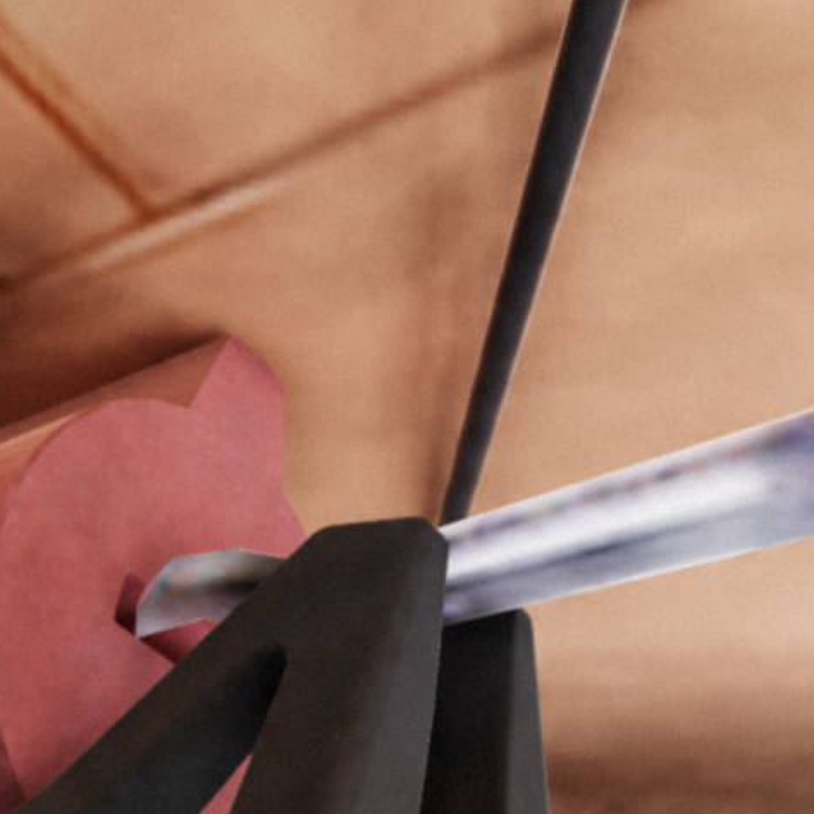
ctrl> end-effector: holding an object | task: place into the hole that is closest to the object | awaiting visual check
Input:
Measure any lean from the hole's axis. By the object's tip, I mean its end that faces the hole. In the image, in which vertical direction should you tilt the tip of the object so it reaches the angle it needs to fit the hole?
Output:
Up
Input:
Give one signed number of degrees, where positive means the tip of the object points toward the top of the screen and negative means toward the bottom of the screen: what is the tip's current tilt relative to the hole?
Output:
-3
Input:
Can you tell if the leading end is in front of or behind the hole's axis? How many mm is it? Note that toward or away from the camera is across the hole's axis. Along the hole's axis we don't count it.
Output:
5.3 mm in front
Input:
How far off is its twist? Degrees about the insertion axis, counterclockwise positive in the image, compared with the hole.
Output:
-8
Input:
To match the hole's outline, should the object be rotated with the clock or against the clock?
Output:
against
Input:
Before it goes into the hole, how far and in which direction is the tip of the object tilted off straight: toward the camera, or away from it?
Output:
8° away from the camera
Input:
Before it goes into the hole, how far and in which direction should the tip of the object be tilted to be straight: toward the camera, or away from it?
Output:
8° toward the camera
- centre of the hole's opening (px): [192, 647]
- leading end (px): [175, 652]
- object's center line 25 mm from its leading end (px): [339, 606]
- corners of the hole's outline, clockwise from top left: [127, 569], [263, 670], [253, 720], [112, 620]
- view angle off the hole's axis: 48 deg
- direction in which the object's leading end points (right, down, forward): [-0.62, 0.34, 0.70]
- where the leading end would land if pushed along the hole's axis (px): [161, 655]
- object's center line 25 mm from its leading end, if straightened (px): [365, 615]
